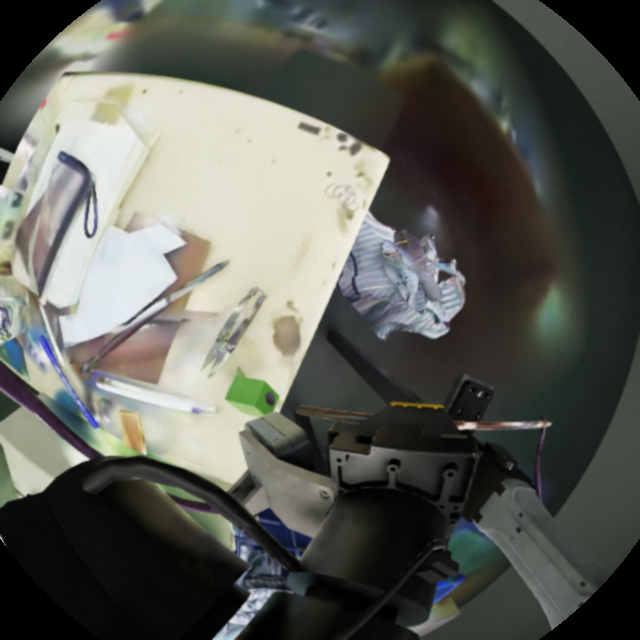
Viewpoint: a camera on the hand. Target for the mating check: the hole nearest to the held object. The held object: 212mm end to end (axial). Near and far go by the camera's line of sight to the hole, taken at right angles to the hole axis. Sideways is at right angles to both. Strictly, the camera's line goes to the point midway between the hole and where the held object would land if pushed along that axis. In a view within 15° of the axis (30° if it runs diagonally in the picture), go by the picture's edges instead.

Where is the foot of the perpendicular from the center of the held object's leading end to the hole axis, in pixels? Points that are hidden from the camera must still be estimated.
(297, 403)

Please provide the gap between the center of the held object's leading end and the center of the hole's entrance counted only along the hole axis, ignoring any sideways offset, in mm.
28.4 mm

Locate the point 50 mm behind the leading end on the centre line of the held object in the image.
(351, 417)

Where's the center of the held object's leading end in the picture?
(297, 409)

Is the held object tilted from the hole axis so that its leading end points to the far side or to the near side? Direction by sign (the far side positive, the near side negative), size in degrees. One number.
1
